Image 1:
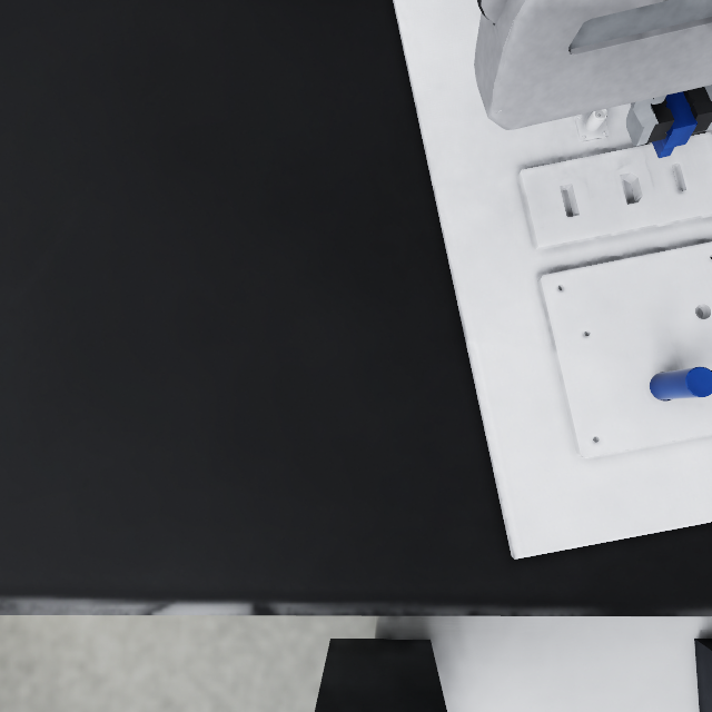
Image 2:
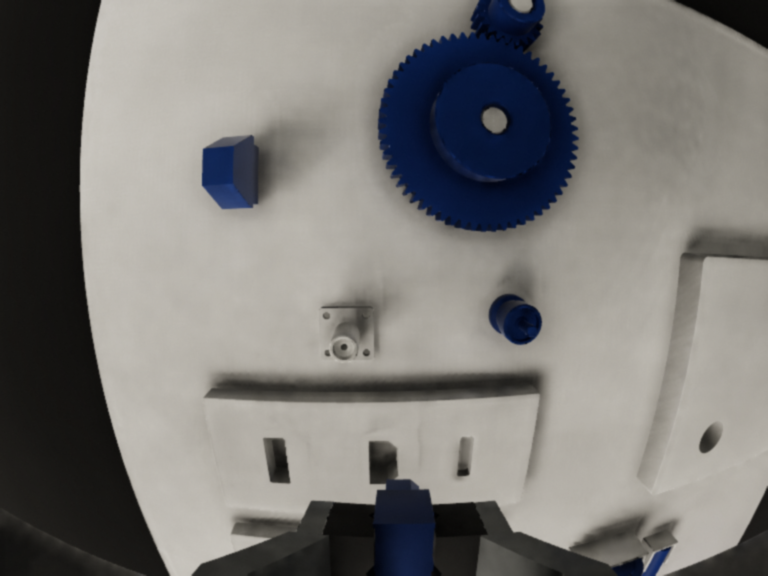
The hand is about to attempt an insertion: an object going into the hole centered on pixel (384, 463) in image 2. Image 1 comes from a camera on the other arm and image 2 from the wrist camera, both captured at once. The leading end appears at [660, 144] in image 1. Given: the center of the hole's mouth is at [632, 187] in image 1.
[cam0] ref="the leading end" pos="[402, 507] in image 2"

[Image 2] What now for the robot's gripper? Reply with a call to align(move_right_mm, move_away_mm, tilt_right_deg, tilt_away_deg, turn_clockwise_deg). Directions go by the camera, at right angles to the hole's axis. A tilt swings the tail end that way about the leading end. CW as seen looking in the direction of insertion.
align(-4.3, 10.0, 3, 14, 0)
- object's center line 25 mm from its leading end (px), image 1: [677, 112]
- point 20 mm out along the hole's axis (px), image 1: [646, 174]
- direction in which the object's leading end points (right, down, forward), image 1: [0.14, 0.32, 0.94]
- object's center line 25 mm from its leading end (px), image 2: [403, 562]
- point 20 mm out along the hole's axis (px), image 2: [386, 500]
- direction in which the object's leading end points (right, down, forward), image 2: [0.03, 0.07, 1.00]
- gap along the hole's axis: 34.9 mm
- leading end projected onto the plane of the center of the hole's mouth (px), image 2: [394, 438]
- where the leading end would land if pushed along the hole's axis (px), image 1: [634, 170]

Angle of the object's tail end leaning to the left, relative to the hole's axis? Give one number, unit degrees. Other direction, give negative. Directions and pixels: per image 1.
6

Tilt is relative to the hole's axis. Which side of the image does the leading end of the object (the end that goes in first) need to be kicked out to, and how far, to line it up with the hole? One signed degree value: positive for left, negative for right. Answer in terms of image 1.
6°
